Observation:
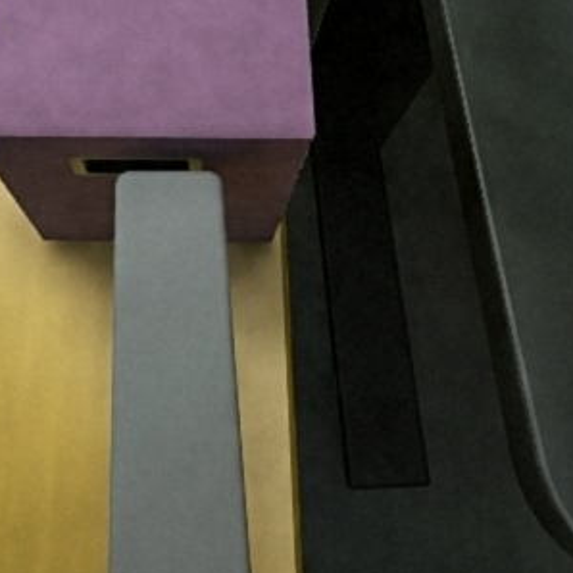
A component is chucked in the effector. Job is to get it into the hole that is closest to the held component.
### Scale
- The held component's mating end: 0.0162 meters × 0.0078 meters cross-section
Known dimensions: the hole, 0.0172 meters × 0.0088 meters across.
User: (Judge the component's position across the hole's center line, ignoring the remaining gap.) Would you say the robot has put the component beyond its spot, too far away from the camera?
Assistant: No
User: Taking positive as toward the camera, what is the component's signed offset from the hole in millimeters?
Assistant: +5.4 mm
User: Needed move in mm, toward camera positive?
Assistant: -5.4 mm
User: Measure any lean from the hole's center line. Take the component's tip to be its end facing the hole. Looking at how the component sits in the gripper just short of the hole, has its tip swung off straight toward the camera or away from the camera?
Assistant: Its tip has swung 16° away from the camera.
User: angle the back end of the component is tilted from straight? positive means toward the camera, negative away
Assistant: +16°
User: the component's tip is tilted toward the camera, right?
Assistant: no
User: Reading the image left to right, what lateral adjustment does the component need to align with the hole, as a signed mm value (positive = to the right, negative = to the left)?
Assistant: -5.1 mm
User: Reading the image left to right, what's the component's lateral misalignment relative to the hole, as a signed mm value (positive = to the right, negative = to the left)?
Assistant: +5.1 mm
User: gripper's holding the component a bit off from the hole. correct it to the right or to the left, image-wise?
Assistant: to the left
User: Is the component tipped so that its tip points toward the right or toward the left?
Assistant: Its tip points toward the left.
